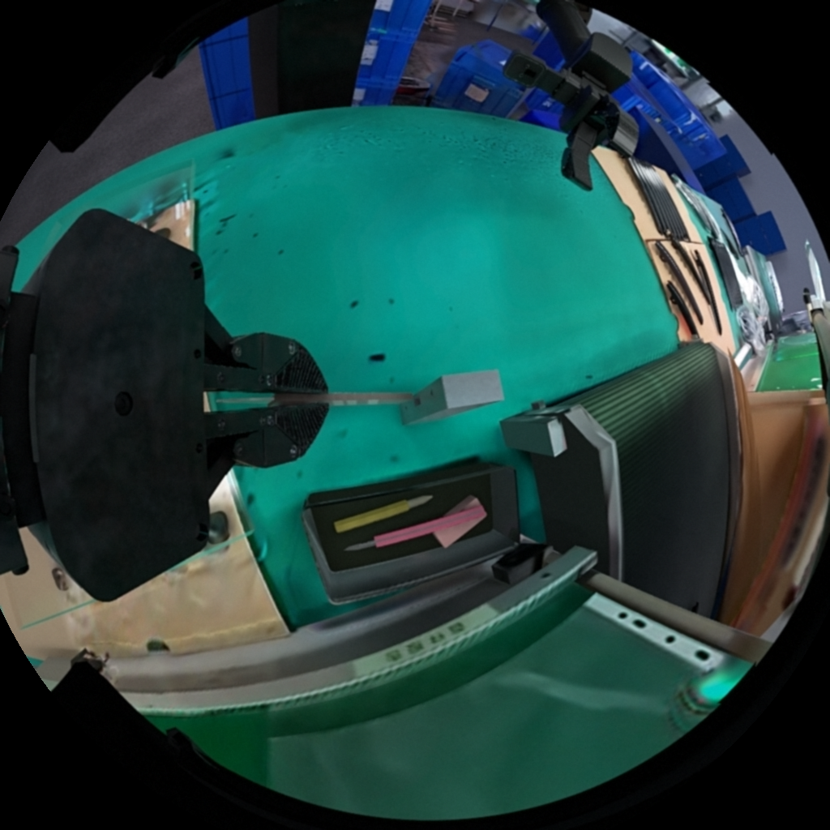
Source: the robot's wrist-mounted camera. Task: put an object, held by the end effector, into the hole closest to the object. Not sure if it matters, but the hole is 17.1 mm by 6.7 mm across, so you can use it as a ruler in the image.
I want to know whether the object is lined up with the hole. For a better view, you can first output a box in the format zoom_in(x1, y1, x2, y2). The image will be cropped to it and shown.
zoom_in(350, 350, 450, 450)
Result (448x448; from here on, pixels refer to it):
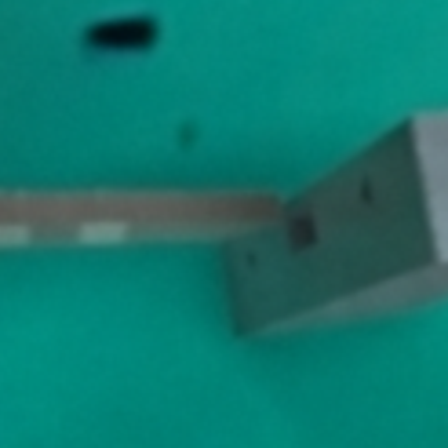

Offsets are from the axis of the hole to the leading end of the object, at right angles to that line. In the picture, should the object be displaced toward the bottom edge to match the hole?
Yes

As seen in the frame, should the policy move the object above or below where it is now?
Below

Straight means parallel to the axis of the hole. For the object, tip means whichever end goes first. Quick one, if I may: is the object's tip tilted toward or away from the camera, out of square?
Away

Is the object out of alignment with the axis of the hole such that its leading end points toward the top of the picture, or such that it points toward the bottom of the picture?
down

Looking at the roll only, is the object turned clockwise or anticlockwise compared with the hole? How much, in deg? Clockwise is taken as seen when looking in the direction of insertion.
2.0° anticlockwise

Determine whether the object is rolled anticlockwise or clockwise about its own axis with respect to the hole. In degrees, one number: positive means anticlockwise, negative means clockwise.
2.0

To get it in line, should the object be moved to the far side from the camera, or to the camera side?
To the camera side, 7.3 mm.

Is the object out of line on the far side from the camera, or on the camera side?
On the far side from the camera, 7.3 mm.
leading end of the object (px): [257, 215]
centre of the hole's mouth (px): [300, 230]
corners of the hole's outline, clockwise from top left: [284, 220], [311, 203], [318, 242], [291, 256]
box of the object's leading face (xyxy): [227, 191, 288, 239]
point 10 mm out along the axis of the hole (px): [245, 238]
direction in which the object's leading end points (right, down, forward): [0.72, -0.05, 0.70]
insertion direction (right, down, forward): [0.95, -0.15, 0.28]
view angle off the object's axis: 47.1°
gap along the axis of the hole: 0.53 cm
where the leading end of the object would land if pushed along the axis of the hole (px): [286, 211]
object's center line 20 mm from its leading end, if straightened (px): [147, 231]
